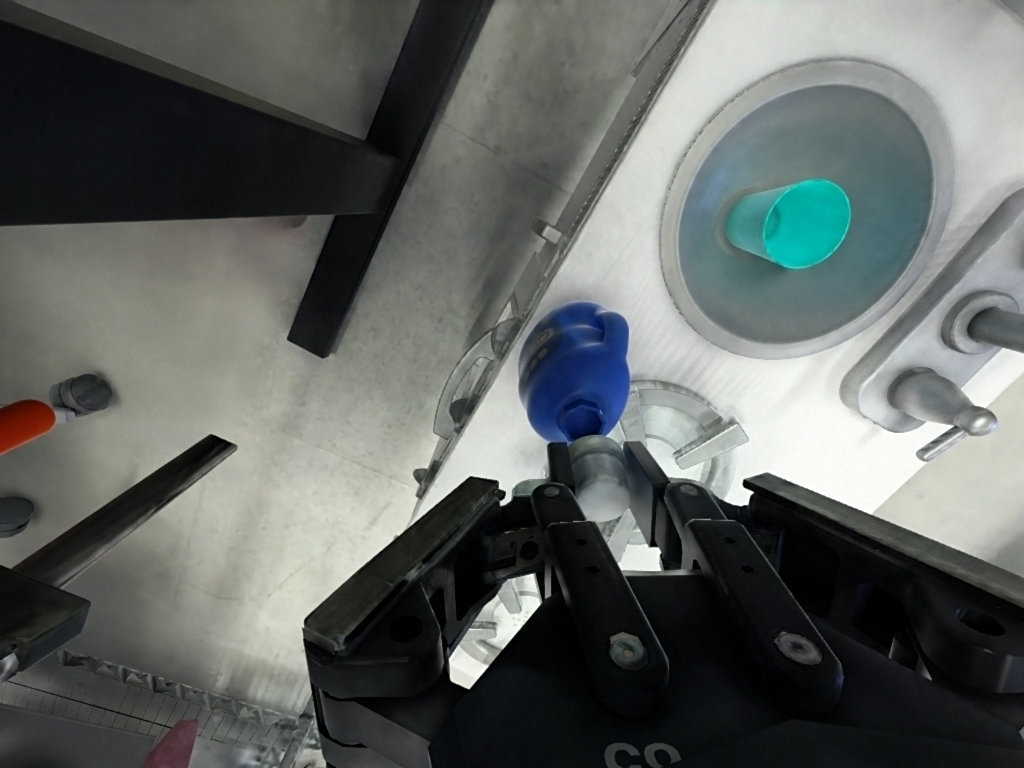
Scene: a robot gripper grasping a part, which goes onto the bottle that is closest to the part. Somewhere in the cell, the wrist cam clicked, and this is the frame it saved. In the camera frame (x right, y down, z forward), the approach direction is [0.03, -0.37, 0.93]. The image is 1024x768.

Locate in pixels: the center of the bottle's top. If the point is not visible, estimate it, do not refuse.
[583, 425]

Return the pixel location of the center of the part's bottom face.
[592, 460]

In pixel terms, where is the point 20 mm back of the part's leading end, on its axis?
[601, 495]

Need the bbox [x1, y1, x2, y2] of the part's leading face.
[560, 434, 624, 485]

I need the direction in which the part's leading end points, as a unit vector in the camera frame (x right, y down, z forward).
[0.00, -0.45, 0.90]

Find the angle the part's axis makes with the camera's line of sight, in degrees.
37°

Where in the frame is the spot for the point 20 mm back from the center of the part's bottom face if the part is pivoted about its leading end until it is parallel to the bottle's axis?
[600, 491]

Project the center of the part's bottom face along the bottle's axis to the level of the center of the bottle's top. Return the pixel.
[585, 432]

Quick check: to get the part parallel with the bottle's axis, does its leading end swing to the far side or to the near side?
far side

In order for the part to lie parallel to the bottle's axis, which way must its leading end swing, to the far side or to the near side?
far side

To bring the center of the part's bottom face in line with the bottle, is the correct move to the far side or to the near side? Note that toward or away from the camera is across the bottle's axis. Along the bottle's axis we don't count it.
near side

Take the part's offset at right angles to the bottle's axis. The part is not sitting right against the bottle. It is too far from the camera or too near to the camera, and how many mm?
Too far from the camera, by 4 mm.
